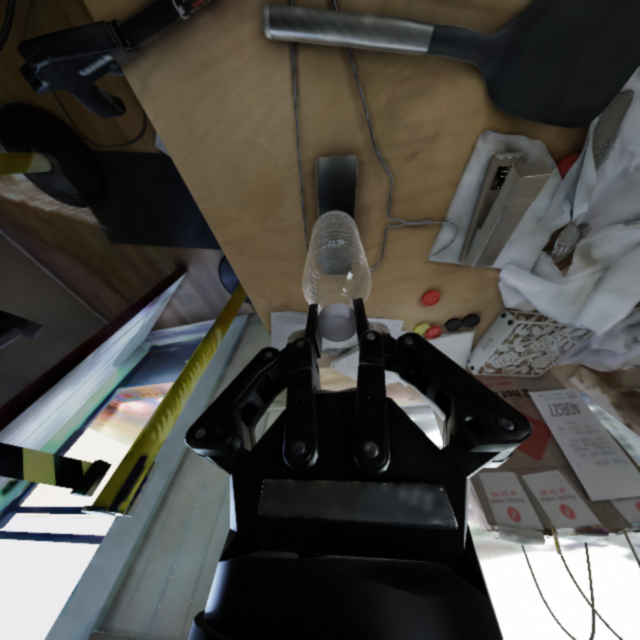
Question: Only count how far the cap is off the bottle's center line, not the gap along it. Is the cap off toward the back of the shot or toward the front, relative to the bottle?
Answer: Toward the back
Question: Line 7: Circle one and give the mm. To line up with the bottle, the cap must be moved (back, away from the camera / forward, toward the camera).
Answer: Forward, toward the camera, 1.5 mm
